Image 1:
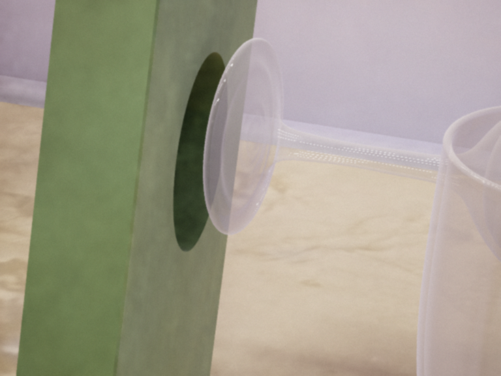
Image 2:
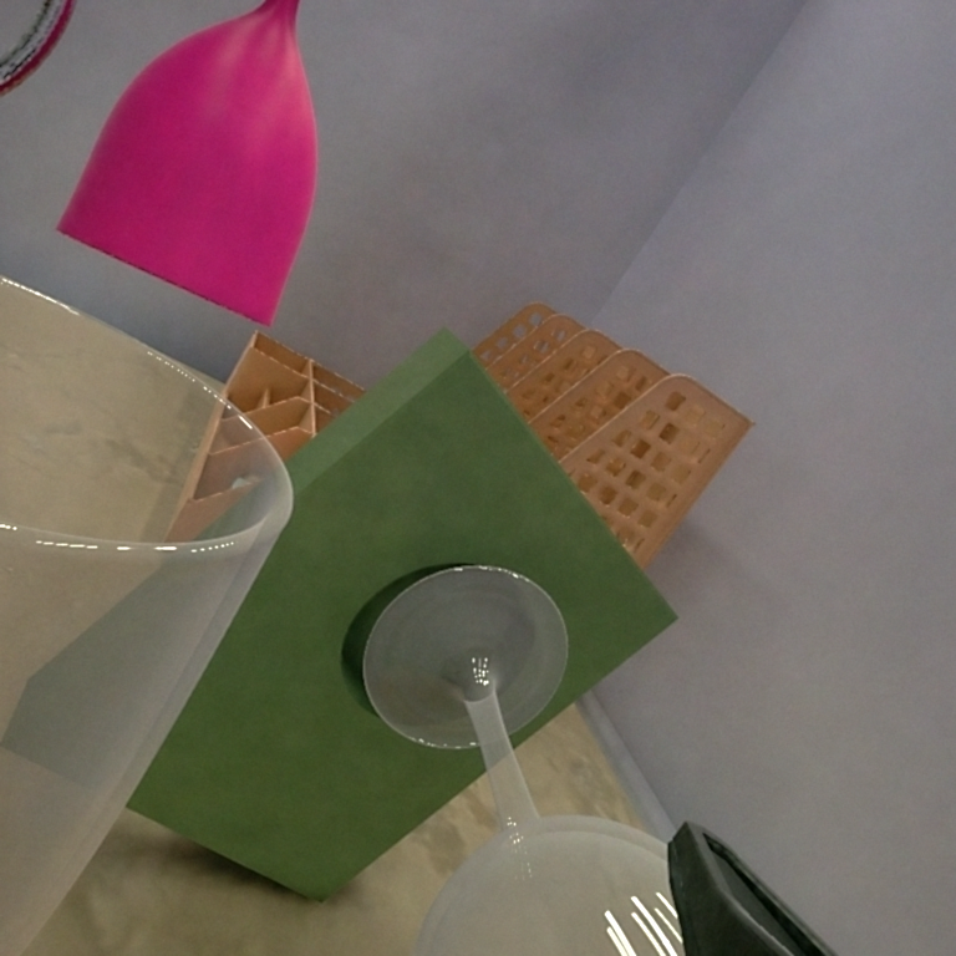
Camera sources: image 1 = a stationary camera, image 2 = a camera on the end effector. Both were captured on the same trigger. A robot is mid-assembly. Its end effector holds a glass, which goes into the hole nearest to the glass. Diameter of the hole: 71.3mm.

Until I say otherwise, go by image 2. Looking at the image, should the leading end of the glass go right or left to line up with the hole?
Left
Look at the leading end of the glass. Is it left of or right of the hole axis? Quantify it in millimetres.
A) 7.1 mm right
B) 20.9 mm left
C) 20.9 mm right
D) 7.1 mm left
A
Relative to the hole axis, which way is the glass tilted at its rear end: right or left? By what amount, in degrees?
3 degrees left
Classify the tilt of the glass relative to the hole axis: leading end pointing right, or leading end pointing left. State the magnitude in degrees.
3 degrees right
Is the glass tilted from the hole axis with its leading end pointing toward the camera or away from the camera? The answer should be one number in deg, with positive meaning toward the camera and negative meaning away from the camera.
-8
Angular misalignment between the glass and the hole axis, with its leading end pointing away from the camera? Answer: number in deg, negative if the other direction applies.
+8
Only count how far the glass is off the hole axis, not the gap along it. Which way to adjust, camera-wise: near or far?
Far.
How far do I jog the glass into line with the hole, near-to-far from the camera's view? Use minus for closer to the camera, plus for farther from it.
+3.6 mm
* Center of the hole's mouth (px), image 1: (201, 152)
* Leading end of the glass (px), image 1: (241, 136)
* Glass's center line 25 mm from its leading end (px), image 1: (308, 147)
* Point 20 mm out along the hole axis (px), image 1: (256, 160)
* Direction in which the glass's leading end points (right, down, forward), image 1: [-0.93, -0.17, 0.33]
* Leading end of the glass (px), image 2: (467, 658)
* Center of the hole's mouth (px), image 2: (441, 648)
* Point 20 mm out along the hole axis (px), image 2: (455, 686)
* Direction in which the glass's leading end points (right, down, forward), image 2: [-0.19, -0.31, 0.93]
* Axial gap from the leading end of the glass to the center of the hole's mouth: 13.6 mm
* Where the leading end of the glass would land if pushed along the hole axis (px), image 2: (457, 633)
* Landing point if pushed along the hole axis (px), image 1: (204, 130)
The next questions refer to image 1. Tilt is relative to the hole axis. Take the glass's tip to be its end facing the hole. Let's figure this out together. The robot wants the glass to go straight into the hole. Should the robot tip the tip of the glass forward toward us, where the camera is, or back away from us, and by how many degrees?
Forward toward us, 9 degrees.
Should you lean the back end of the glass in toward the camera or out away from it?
away
